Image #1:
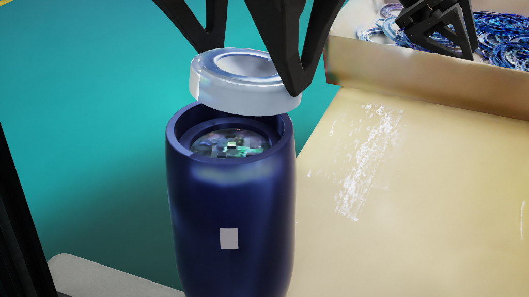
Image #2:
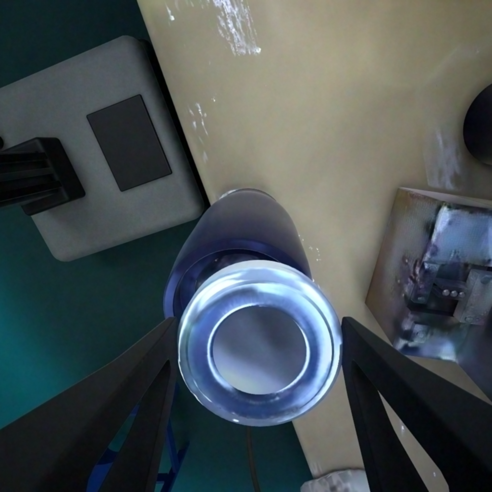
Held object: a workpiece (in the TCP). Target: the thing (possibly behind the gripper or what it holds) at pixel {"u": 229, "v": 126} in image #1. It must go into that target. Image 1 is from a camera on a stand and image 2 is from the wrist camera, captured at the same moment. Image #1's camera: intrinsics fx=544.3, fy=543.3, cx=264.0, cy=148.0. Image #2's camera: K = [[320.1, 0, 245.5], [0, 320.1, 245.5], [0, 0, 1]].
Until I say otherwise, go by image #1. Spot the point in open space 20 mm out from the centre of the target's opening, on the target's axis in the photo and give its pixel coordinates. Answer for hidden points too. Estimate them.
(228, 95)

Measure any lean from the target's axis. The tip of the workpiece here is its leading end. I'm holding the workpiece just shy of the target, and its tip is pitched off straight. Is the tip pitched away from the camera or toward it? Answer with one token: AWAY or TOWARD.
TOWARD

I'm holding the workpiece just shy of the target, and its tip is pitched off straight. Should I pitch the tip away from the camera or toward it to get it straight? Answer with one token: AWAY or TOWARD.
AWAY

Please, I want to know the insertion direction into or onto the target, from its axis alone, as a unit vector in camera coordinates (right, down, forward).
[0.00, 0.81, 0.58]

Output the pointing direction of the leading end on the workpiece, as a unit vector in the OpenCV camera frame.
[-0.12, 0.87, 0.47]

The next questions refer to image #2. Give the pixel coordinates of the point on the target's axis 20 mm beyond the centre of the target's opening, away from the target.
(235, 335)

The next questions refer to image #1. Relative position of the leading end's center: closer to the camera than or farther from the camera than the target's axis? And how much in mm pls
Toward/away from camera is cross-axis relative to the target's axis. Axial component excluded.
Closer, 4 mm

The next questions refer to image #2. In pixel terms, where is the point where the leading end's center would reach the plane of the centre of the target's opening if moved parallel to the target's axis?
(258, 304)

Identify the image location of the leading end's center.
(258, 334)

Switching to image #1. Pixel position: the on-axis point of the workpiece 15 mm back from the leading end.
(248, 65)

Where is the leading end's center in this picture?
(245, 91)

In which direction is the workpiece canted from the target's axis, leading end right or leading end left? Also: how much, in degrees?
Left, 7°

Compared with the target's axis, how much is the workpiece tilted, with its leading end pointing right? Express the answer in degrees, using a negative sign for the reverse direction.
-7

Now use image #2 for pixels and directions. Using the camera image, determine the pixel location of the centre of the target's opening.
(238, 311)

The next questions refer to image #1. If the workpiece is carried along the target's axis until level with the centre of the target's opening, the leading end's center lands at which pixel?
(246, 129)
